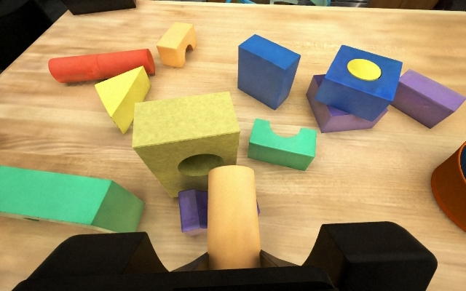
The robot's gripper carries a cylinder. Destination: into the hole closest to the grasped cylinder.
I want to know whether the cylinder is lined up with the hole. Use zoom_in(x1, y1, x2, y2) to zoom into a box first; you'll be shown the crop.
zoom_in(150, 91, 350, 291)
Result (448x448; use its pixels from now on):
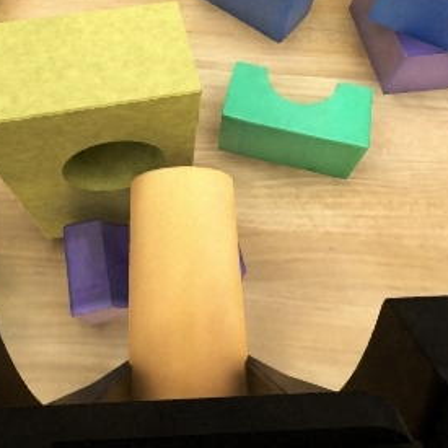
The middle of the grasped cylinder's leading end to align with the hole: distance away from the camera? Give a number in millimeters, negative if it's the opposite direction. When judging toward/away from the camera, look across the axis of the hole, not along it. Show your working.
Leading end at (181, 182), hole at (114, 168)
Gap along the axis ≈ 14.3 mm
Pushed straight in, it lands at (174, 149)
Its miss has a component of 7.4 px closer to the camera
Scale that way ≈ 1.14 px/mm
Offset = 7.4 / 1.14 = 6.5 mm
=> 6.5
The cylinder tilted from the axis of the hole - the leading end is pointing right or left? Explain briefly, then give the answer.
Leading end at (181, 182)
50 mm back along its center line: (184, 327)
If it were straight, that would be at (212, 323)
The difference has a component of 27.5 px left
At about 3.07 px/mm, that's 27.5 / 3.07 = 9.0 mm
Its back end leans asin(9.0 / 50) = 10° that way, so its leading end points right
=> right
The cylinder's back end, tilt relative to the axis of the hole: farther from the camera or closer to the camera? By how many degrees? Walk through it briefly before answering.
If it were straight, the cylinder would be seen about 67° from end-on
It's seen about 74° from end-on
Its back end leans 74 - 67 = 7° farther from the camera, so its leading end points closer to the camera
=> farther, 7°
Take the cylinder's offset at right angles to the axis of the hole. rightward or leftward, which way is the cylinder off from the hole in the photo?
rightward
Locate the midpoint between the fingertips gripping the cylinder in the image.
(185, 369)
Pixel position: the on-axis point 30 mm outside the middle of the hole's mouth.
(125, 240)
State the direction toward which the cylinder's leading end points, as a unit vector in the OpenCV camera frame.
[-0.03, -0.91, 0.41]
